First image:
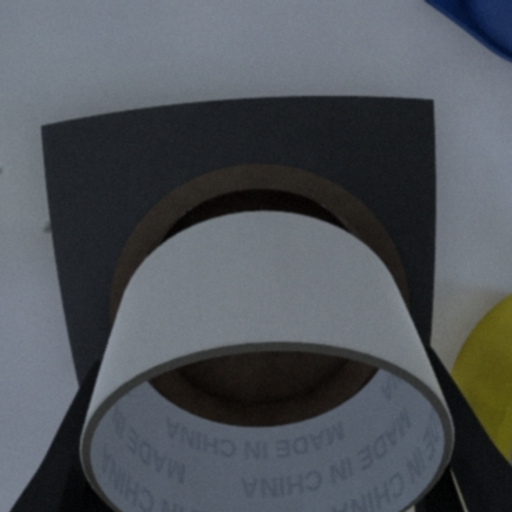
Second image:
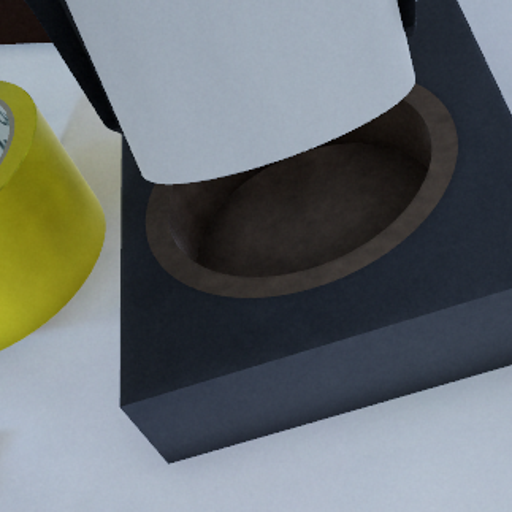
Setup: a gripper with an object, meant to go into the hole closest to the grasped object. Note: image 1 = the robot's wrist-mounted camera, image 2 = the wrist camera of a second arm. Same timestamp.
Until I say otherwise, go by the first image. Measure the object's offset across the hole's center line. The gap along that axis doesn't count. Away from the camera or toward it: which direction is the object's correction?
Toward the camera.
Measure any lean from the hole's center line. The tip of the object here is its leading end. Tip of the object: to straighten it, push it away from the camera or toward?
Away
